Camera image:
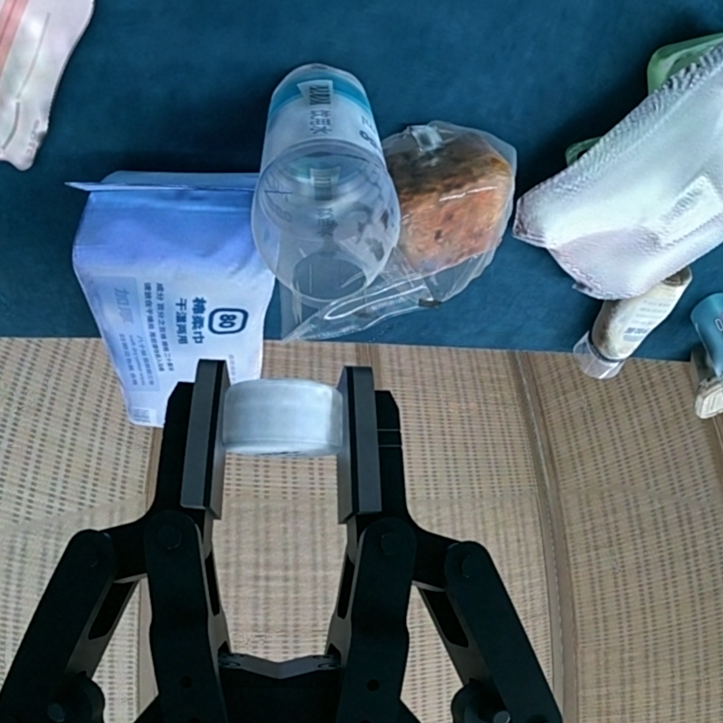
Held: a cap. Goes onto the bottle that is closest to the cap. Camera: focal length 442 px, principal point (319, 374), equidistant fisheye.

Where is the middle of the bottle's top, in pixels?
(330, 314)

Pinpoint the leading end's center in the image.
(283, 391)

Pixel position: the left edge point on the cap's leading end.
(226, 390)

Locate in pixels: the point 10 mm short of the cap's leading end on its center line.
(282, 429)

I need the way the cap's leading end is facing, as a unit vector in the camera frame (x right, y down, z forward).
[0.01, -0.96, 0.27]

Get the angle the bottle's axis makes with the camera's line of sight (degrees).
52

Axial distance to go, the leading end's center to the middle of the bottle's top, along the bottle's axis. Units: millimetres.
34 mm

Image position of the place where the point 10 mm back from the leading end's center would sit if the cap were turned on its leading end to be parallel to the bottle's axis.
(283, 426)

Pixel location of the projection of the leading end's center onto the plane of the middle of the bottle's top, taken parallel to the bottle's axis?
(285, 294)

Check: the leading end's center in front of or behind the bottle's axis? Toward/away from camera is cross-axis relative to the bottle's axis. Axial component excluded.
In front

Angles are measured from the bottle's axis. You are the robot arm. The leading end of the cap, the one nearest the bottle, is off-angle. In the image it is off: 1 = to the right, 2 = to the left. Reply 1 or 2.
1

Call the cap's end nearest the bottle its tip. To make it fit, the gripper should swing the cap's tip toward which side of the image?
Left

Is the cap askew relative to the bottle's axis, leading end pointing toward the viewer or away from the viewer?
Toward

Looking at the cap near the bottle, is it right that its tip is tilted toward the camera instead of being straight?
Yes
